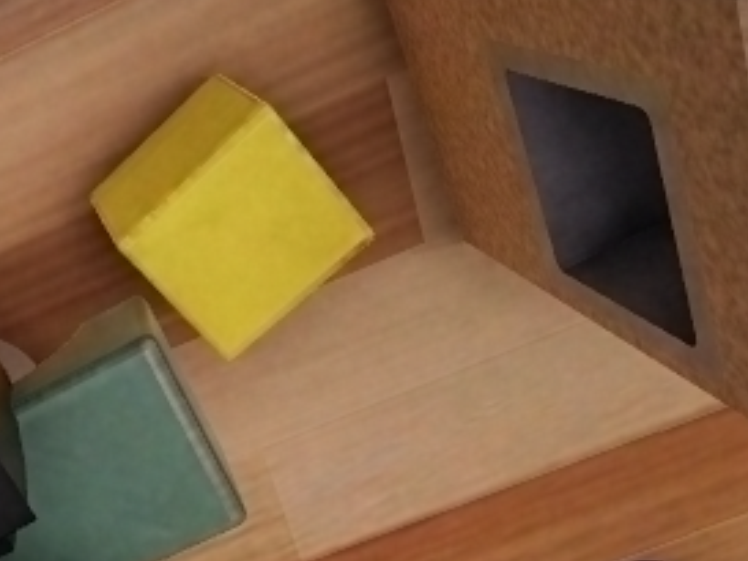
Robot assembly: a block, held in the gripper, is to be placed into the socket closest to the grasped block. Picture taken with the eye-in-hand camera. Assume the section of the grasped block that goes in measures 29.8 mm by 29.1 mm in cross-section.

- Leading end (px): (193, 399)
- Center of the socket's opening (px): (595, 202)
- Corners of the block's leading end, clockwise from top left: (141, 290), (224, 452), (252, 524), (153, 332)
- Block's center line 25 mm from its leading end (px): (40, 474)
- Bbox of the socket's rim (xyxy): [502, 68, 699, 351]
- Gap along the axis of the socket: 56.3 mm
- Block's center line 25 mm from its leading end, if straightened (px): (39, 476)
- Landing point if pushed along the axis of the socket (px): (582, 205)
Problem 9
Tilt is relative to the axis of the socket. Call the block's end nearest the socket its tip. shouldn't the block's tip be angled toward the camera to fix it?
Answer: no
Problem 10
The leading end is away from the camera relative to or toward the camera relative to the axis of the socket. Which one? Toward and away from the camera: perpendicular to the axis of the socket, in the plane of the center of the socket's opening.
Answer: Away
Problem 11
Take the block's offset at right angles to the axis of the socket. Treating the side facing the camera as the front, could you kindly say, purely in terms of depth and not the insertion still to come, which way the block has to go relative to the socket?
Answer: Toward the front
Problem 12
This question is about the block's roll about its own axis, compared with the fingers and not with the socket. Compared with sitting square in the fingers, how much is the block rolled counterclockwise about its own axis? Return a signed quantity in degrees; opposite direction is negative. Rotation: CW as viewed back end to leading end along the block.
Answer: +9
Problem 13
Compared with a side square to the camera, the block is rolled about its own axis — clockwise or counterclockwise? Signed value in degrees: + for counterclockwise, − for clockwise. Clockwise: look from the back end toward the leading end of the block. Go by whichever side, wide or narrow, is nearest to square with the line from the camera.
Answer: -18
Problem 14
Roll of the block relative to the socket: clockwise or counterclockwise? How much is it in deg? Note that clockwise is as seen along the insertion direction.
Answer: Counterclockwise, 11°
